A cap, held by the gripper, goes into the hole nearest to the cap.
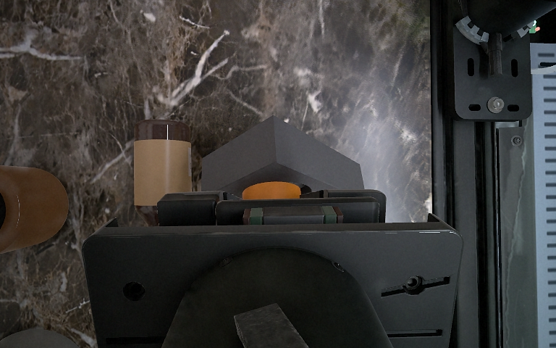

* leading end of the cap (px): [271, 192]
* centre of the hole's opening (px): [282, 194]
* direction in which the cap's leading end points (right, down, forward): [-0.07, -0.91, 0.40]
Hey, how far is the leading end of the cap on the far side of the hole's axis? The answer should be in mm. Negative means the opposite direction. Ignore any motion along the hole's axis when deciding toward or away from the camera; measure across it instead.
-16
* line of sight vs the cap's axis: 69°
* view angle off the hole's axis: 69°
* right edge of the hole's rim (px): [311, 192]
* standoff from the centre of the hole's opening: 5 mm
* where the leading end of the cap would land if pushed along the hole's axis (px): [271, 184]
